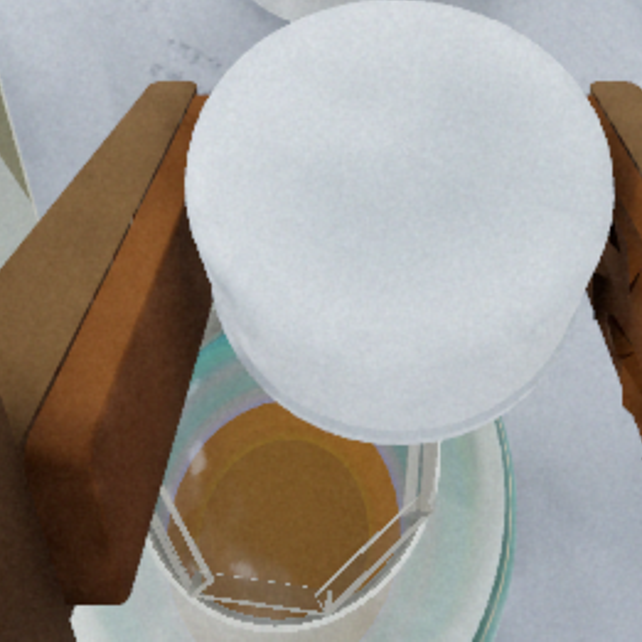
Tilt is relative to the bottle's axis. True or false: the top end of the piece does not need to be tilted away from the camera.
True
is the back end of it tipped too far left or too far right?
left
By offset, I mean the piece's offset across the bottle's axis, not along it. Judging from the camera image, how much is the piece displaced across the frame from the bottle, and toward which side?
4.7 mm toward the right
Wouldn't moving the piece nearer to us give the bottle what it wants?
Yes
